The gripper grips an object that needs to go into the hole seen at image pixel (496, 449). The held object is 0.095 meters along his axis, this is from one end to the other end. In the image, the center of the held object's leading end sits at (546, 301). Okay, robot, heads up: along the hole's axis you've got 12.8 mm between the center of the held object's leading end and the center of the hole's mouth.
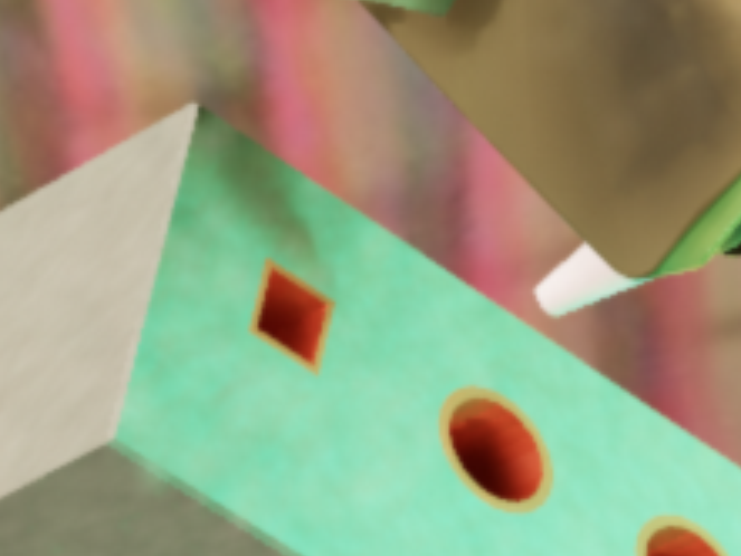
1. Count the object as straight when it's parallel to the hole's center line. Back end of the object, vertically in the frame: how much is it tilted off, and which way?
4°, up
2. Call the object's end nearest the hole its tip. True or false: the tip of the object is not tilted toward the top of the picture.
True
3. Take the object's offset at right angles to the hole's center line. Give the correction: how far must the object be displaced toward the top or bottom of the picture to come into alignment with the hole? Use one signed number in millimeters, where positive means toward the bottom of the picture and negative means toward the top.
+7.7 mm
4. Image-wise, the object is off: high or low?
High
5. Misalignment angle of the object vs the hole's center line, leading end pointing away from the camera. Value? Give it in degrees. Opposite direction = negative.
-12
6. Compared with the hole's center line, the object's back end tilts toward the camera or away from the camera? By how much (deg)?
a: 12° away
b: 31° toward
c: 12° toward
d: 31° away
a
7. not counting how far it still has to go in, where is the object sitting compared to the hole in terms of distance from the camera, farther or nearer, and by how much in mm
nearer, 3.0 mm
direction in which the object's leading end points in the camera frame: [-0.78, 0.47, 0.41]
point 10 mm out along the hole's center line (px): (593, 402)
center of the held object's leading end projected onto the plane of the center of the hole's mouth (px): (422, 364)
